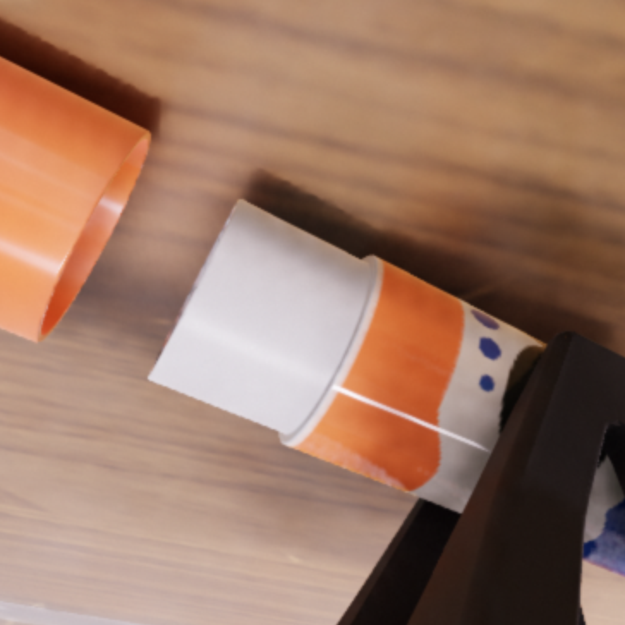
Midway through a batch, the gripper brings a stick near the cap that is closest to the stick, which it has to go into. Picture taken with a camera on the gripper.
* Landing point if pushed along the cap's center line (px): [93, 241]
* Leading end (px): [193, 287]
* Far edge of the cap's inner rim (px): [106, 241]
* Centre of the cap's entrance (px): [96, 236]
